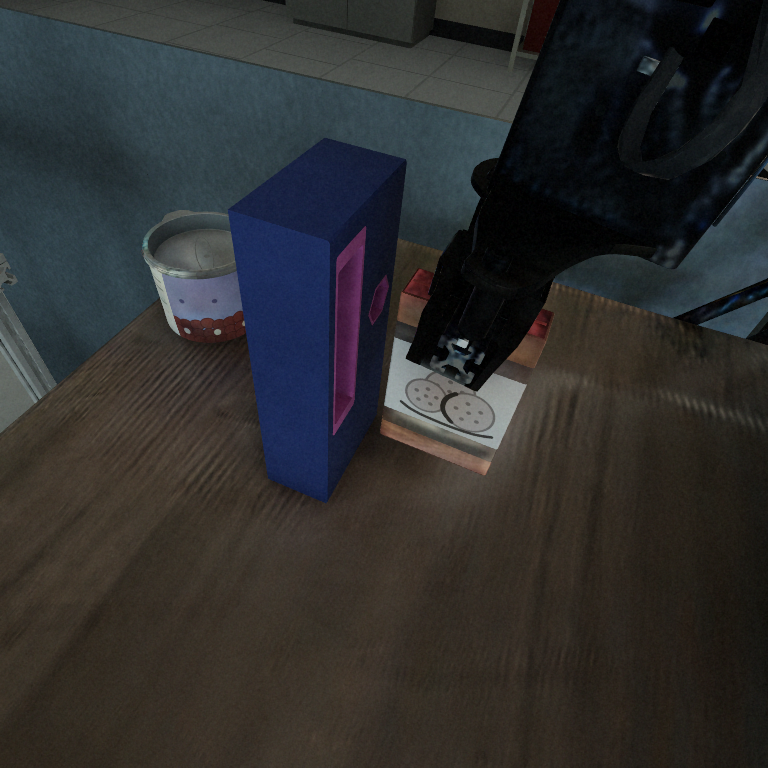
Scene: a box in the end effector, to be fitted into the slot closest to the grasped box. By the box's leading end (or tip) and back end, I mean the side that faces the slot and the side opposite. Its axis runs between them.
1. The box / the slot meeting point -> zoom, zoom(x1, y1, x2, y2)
zoom(250, 110, 610, 470)
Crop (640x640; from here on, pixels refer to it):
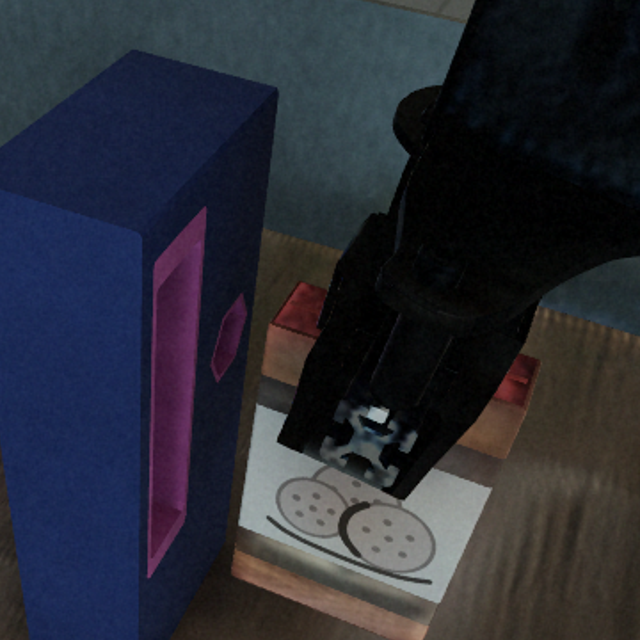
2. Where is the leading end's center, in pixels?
(259, 446)
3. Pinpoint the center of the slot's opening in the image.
(173, 418)
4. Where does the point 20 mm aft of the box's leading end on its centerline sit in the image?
(348, 479)
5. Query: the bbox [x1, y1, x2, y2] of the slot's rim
[150, 236, 201, 562]
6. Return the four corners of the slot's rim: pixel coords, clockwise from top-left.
(201, 236), (184, 507), (150, 562), (157, 289)
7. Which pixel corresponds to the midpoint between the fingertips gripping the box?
(368, 424)
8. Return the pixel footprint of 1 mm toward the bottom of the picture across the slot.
4.6
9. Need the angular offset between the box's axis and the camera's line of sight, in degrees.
78.9
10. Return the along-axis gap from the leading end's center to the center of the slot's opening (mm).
20.8
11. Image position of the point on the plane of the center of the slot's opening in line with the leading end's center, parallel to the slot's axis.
(171, 414)
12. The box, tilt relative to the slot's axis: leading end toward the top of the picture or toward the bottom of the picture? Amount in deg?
0.9° up
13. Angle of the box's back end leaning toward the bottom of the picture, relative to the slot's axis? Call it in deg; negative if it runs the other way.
0.9
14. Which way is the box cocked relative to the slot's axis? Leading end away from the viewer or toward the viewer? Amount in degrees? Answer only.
0.1° toward
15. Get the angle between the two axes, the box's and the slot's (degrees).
0.9
